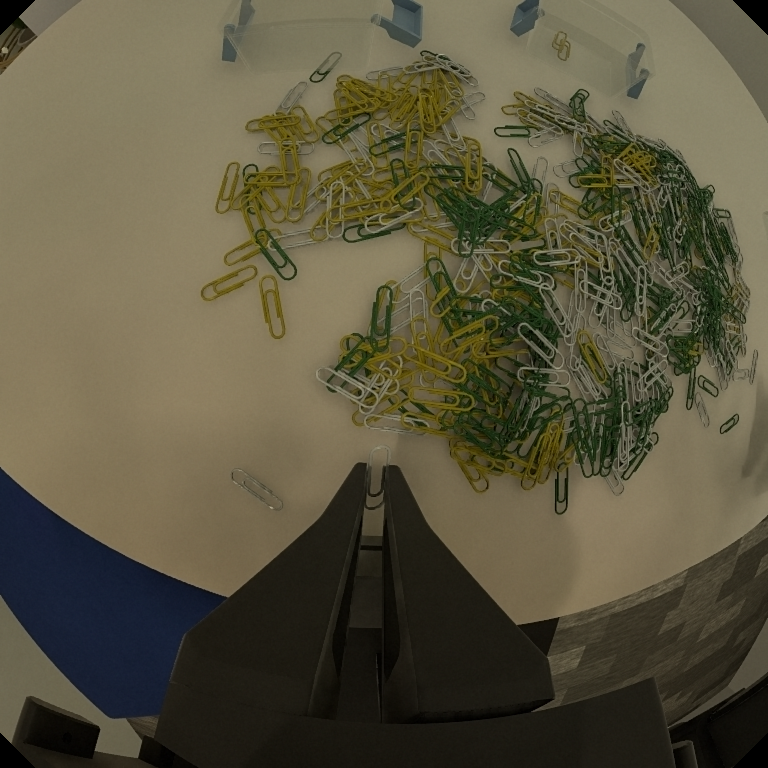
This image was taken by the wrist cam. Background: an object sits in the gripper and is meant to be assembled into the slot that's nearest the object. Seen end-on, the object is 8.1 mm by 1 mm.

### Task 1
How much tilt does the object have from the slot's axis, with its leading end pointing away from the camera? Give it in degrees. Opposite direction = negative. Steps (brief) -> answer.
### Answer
Leading end at (374, 509)
20 mm back along its center line: (377, 468)
If it were straight, that would be at (377, 461)
The difference has a component of 6.2 px towards the camera
At about 1.82 px/mm, that's 6.2 / 1.82 = 3.4 mm
Its tail end leans asin(3.4 / 20) = 10° that way, so its leading end points away from the camera
Answer: +10

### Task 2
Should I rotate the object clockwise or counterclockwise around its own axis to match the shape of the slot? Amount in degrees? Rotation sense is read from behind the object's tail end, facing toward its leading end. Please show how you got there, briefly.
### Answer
Across its leading end, its midline runs from (365, 511) to (382, 507)
Matched to the slot, that would run from (365, 509) to (382, 509)
So it's rolled about 18° counterclockwise
Answer: Clockwise, 18 deg

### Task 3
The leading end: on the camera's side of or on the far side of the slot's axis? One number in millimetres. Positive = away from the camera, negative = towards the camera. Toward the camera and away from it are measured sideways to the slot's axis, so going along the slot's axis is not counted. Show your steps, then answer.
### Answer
Leading end at (374, 509), slot at (369, 547)
Gap along the axis ≈ 15.8 mm
Pushed straight in, it lands at (371, 540)
Its miss has a component of 7.3 px away from the camera
Scale that way ≈ 1.96 px/mm
Offset = 7.3 / 1.96 = 3.7 mm
Answer: +3.7

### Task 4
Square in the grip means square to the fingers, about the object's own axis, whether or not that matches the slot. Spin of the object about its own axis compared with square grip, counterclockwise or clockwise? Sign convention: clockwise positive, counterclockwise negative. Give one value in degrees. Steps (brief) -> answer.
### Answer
Across its leading end, its midline runs from (365, 511) to (382, 507)
Square in the fingers, that would run from (365, 508) to (382, 509)
So it's rolled about 21° counterclockwise
Answer: -21
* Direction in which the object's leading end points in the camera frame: [-0.07, 0.85, 0.52]
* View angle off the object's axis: 39 deg
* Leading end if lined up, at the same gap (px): (371, 516)
